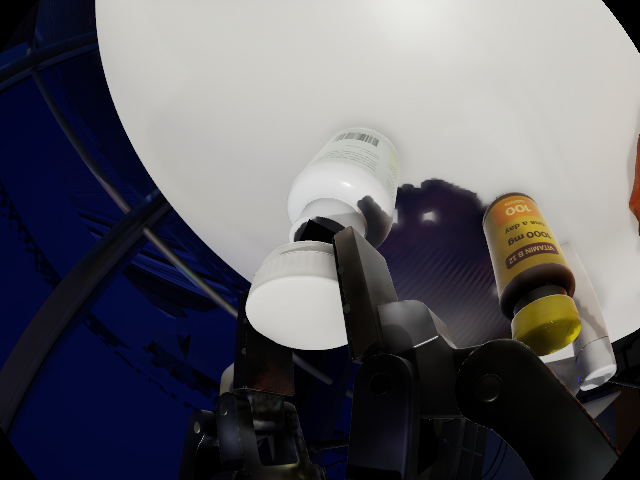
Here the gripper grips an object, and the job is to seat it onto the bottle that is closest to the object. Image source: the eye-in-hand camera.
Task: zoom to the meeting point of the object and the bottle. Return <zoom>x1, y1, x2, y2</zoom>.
<zoom>210, 120, 440, 350</zoom>
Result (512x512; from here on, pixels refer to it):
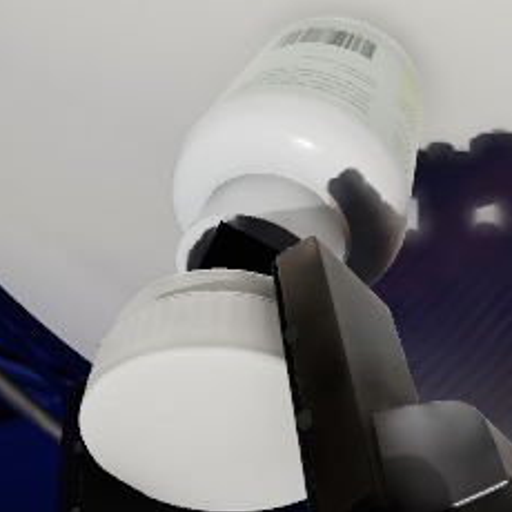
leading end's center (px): (225, 359)
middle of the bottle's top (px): (251, 280)
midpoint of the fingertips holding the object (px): (217, 345)
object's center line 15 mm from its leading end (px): (219, 437)
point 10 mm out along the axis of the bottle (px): (234, 316)
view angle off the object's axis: 47°
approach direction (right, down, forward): [0.31, -0.64, 0.71]
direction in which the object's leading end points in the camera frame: [0.03, -0.61, 0.79]
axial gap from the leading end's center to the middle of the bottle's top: 25.2 mm
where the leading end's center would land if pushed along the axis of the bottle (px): (270, 259)
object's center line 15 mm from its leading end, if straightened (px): (190, 436)

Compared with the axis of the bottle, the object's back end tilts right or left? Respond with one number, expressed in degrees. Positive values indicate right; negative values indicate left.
+14

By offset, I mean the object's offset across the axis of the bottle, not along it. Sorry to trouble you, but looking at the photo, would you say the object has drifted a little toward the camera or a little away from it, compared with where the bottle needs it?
toward

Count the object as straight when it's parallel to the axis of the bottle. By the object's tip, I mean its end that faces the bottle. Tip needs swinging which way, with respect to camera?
Toward the camera.

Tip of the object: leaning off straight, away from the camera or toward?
Away

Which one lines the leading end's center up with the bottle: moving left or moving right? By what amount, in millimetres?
left, 1.7 mm

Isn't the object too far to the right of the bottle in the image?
Yes
